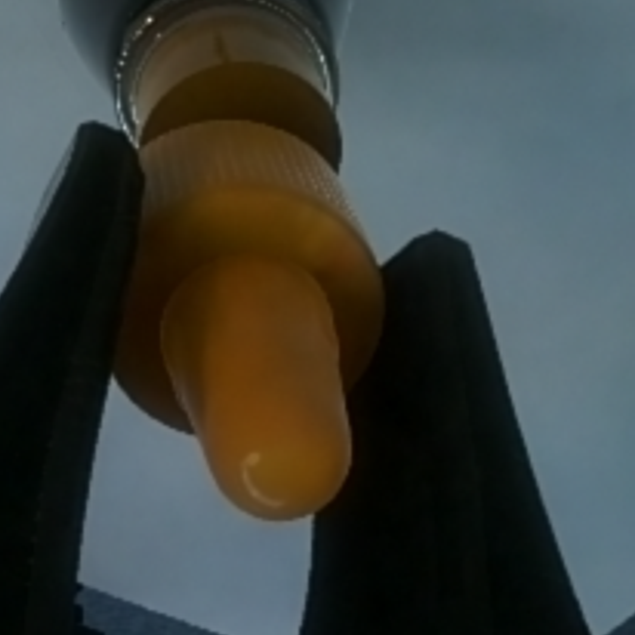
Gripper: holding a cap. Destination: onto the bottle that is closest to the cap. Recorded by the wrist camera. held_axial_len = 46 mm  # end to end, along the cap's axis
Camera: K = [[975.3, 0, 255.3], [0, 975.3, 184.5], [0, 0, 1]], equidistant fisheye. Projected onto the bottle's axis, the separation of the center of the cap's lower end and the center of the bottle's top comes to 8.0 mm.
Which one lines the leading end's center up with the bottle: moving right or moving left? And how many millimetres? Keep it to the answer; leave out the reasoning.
right, 3.9 mm
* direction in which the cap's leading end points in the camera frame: [-0.14, -0.36, 0.92]
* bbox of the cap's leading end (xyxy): [90, 117, 352, 357]
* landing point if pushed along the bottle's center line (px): (217, 209)
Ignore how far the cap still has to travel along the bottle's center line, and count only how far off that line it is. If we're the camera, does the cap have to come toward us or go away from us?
toward us
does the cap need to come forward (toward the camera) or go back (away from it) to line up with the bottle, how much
forward, 6.8 mm
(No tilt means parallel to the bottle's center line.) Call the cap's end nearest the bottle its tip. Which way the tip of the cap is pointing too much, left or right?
It points too much to the left.
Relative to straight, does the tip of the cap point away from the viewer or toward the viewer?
away
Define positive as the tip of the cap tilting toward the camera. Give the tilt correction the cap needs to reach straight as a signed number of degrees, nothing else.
8
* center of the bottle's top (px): (240, 156)
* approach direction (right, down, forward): [-0.11, -0.50, 0.86]
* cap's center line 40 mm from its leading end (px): (278, 446)
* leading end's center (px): (222, 244)
